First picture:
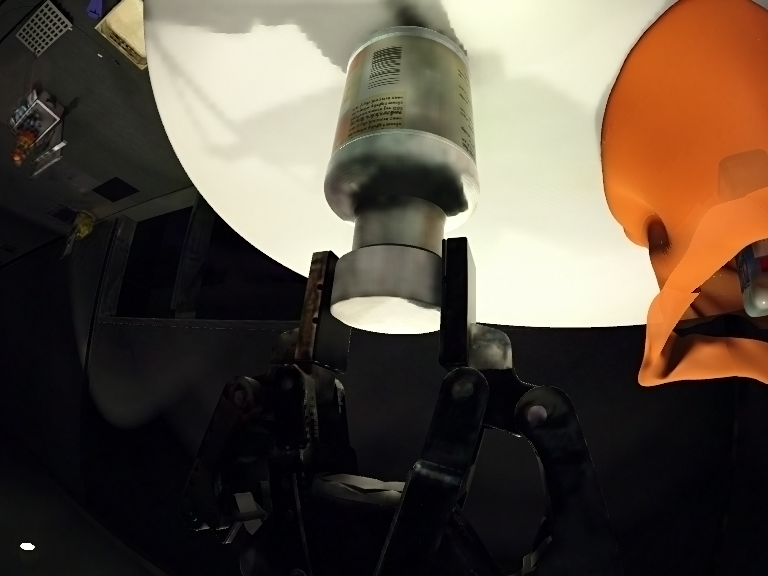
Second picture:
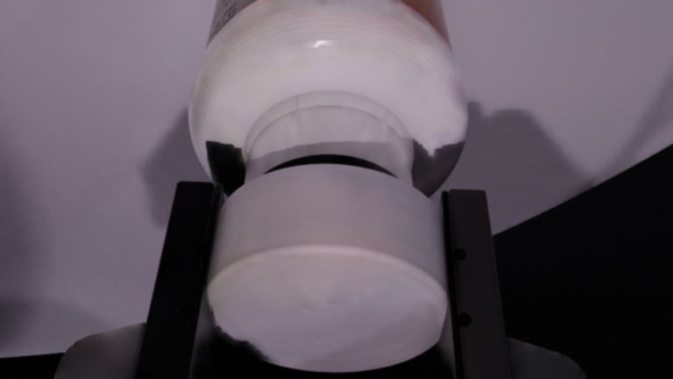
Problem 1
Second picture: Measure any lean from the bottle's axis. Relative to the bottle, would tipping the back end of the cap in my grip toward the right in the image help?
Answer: Yes
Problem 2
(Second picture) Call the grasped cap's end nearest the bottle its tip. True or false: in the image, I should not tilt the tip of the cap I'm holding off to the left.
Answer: False
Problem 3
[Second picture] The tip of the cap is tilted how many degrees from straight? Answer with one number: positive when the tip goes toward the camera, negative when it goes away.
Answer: +6°
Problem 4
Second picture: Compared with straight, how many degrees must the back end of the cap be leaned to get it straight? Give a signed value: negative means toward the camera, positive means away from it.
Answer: -6°
